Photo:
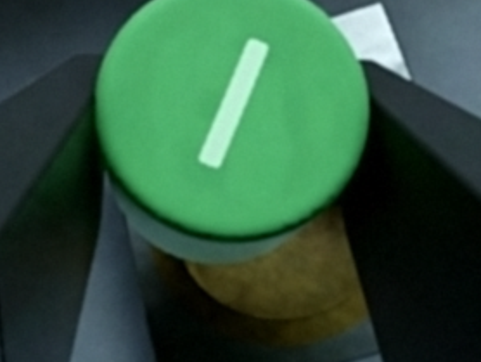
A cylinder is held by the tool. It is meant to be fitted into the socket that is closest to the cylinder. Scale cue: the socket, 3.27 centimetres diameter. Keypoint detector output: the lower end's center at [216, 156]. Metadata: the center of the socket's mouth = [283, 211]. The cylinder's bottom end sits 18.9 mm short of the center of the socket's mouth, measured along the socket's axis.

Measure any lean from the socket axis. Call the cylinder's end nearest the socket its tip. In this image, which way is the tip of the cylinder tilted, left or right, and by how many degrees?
Left, 9 degrees
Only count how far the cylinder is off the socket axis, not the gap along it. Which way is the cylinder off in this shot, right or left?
It's off to the left.
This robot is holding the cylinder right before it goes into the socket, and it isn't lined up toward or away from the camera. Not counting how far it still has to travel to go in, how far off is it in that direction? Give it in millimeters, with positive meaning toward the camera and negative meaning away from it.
-4.0 mm
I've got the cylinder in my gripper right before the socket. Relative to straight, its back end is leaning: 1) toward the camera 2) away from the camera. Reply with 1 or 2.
1
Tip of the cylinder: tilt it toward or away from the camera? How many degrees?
Toward, 14°
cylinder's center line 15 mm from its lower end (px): [224, 131]
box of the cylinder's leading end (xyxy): [107, 54, 324, 264]
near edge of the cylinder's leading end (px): [251, 259]
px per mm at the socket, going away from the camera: 6.4
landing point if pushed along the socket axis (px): [236, 202]
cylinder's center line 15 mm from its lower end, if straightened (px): [195, 110]
